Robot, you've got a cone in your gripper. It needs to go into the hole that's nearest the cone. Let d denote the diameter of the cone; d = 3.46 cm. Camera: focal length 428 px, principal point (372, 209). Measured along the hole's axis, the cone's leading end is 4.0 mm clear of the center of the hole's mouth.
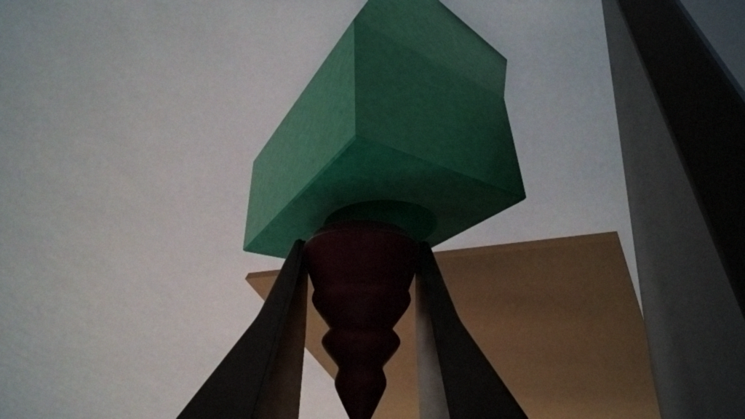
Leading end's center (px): (362, 234)
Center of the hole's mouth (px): (380, 227)
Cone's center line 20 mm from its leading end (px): (361, 301)
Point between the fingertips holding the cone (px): (364, 254)
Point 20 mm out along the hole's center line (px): (383, 289)
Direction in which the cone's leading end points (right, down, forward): [0.00, -0.91, 0.40]
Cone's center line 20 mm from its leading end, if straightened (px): (363, 300)
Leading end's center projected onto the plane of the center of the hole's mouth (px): (361, 222)
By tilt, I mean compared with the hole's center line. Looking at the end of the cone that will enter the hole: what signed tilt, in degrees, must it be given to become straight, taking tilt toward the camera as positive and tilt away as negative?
-3.8°
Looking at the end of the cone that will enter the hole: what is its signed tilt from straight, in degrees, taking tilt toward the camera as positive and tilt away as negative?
3.8°
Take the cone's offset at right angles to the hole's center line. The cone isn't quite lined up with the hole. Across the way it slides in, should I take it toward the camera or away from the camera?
away
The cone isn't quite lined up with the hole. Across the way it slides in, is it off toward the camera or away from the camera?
toward
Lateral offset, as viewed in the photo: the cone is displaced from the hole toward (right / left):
Left
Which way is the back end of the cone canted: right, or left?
It's canted left.
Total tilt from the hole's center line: 4.2 degrees
